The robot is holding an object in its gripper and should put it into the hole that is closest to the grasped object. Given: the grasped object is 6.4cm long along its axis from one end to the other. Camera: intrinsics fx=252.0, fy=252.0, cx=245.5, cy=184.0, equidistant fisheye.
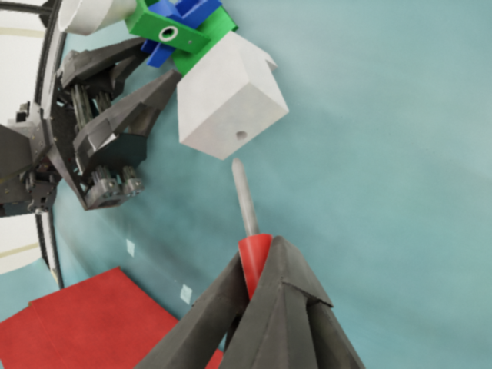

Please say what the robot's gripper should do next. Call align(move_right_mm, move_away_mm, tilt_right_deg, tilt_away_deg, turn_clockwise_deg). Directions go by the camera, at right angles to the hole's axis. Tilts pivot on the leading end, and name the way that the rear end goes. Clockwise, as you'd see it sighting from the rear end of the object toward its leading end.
align(4.6, 0.4, -1, 1, 0)
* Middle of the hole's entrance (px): (240, 135)
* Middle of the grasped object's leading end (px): (235, 159)
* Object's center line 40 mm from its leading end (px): (256, 244)
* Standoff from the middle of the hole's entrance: 12.7 mm
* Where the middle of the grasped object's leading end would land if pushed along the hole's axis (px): (231, 137)
